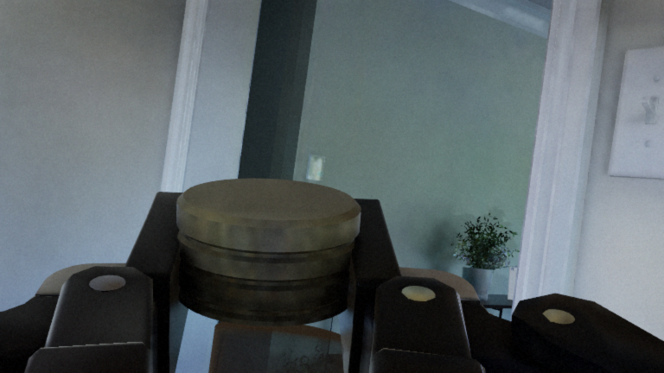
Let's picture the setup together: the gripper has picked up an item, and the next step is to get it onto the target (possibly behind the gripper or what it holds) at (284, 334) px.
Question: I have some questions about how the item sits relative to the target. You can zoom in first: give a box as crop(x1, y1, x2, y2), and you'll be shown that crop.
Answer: crop(90, 33, 430, 373)
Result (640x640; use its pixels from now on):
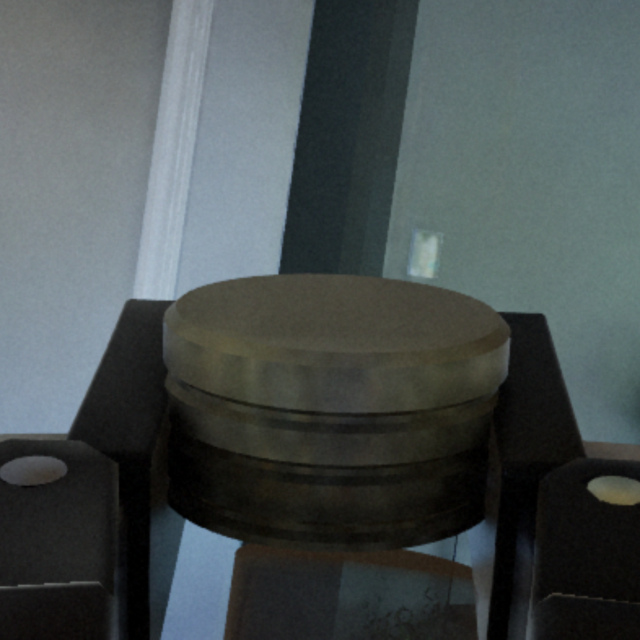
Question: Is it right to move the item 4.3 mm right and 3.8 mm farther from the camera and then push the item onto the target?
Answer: Not yet. Swing the item's tail end 4° right and 13° farther from the camera, pivoting on its lower end. Then make that move, and slide it straight on.
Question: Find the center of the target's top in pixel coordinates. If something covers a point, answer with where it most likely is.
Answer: [366, 567]
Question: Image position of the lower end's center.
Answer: [331, 485]
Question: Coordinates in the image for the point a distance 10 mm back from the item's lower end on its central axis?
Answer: [336, 382]
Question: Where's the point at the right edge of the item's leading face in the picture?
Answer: [497, 494]
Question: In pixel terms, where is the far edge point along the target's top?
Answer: [367, 543]
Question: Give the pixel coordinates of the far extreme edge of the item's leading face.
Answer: [338, 431]
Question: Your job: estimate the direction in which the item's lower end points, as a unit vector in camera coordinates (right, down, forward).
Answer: [-0.07, 0.97, 0.22]
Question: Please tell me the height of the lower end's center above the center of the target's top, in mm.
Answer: 7.8
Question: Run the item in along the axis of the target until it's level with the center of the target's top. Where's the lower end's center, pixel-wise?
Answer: [319, 569]
